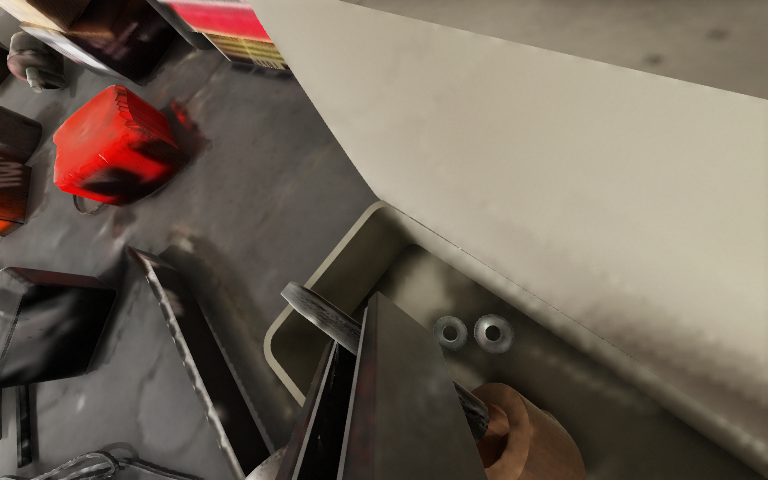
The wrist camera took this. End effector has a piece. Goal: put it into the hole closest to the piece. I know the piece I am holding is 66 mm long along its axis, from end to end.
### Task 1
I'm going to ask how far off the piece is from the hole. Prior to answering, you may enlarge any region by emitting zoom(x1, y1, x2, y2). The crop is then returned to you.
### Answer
zoom(430, 340, 570, 480)
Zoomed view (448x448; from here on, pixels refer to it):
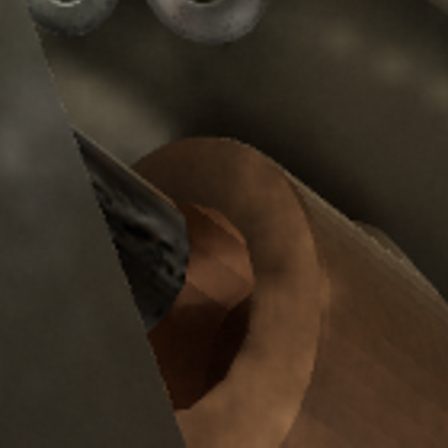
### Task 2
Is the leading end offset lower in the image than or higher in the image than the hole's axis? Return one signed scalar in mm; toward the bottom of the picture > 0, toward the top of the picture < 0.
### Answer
-0.5
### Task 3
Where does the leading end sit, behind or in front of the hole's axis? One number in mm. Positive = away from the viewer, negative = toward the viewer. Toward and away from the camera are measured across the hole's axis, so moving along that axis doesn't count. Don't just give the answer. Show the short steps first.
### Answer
Leading end at (132, 265), hole at (171, 301)
Gap along the axis ≈ 2.3 mm
Pushed straight in, it lands at (151, 279)
Its miss has a component of 28.2 px away from the viewer
Scale that way ≈ 8.7 px/mm
Offset = 28.2 / 8.7 = 3.2 mm
Final answer: 3.2
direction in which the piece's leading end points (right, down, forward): [0.77, 0.62, 0.12]
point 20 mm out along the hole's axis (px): (1, 176)
